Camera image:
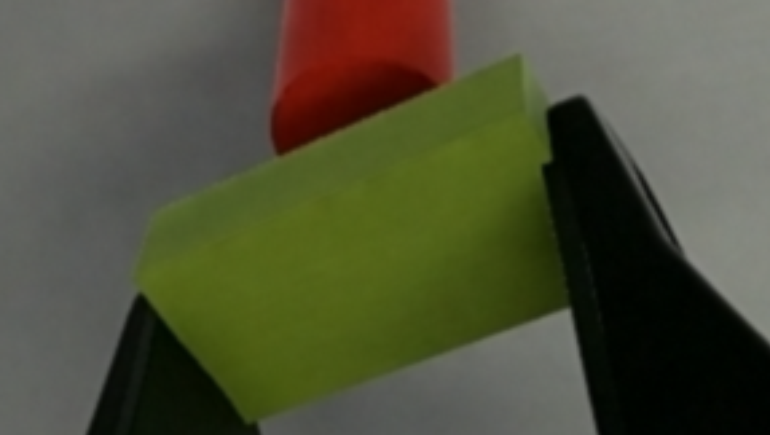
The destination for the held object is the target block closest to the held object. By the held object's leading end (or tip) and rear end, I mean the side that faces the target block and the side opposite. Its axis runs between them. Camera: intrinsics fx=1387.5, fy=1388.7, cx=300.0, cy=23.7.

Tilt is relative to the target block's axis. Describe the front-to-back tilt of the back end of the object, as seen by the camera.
Leaning toward the camera
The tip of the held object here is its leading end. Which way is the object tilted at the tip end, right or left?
Right
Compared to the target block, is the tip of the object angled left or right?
Right.
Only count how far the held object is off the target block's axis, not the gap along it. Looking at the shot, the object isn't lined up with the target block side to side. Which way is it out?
Right
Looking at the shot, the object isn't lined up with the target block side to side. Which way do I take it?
Left
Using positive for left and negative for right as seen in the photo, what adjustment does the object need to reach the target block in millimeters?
+2.3 mm
